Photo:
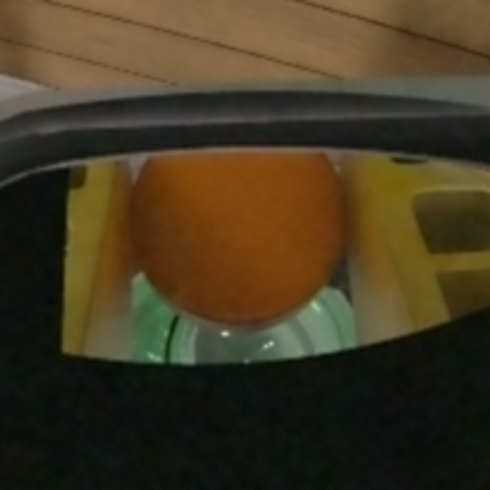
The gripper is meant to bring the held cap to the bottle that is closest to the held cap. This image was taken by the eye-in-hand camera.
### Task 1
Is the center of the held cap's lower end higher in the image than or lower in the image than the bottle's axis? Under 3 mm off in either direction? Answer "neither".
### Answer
higher
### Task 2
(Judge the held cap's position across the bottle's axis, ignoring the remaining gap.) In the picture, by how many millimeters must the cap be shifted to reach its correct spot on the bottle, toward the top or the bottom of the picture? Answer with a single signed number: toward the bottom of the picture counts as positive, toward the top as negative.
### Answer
+17.1 mm
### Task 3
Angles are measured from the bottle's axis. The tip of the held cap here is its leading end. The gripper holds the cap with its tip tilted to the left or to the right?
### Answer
The tip is tilted to the right.
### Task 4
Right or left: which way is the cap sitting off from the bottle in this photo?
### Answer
left
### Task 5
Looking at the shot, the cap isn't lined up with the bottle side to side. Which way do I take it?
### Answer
Right
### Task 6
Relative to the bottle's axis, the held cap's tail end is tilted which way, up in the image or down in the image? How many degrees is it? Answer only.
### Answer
down, 2°
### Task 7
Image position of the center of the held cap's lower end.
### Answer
(237, 231)
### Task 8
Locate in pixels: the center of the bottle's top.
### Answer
(267, 350)
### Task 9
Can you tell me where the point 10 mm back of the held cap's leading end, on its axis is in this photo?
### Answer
(238, 217)
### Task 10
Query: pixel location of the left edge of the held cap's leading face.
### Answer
(134, 230)
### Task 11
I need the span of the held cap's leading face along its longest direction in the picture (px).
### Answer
205 px
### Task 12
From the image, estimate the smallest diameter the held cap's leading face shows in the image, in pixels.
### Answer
200 px
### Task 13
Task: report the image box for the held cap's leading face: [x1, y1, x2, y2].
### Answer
[134, 133, 339, 333]
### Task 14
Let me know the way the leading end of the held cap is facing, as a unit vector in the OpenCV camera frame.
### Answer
[0.00, 0.23, 0.97]
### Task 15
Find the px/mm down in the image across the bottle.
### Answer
6.7
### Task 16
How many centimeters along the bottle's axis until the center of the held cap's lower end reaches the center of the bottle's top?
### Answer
Hard to tell when looking along the axis: roughly 0.00 to 1.00 cm. A side view would settle it.
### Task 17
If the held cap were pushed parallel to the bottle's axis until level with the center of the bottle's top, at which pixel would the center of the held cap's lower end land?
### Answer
(234, 236)
